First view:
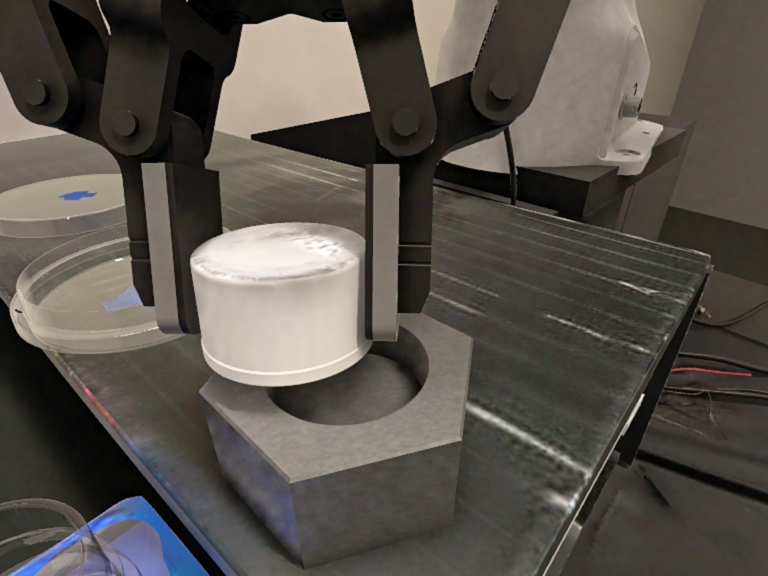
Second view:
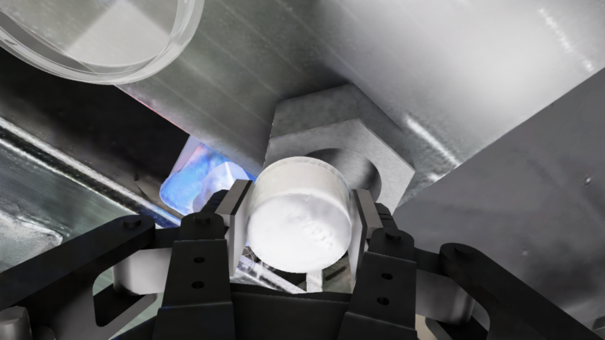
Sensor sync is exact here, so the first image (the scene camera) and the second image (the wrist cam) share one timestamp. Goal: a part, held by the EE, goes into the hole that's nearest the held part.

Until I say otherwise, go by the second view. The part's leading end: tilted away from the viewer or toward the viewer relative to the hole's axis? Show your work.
Leading end at (301, 198)
20 mm back along its center line: (299, 230)
If it were straight, that would be at (298, 234)
The difference has a component of 3.9 px toward the viewer
At about 1.84 px/mm, that's 3.9 / 1.84 = 2.1 mm
Its back end leans asin(2.1 / 20) = 6° that way, so its leading end points away from the viewer
Final answer: away
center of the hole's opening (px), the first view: (346, 361)
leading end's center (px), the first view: (291, 336)
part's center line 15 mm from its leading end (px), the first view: (286, 280)
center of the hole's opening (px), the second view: (332, 188)
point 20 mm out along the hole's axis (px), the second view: (333, 221)
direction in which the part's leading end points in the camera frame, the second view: [0.04, -0.53, 0.85]
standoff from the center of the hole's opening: 7.7 mm
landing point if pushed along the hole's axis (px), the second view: (302, 186)
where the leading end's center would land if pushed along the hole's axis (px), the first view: (295, 360)
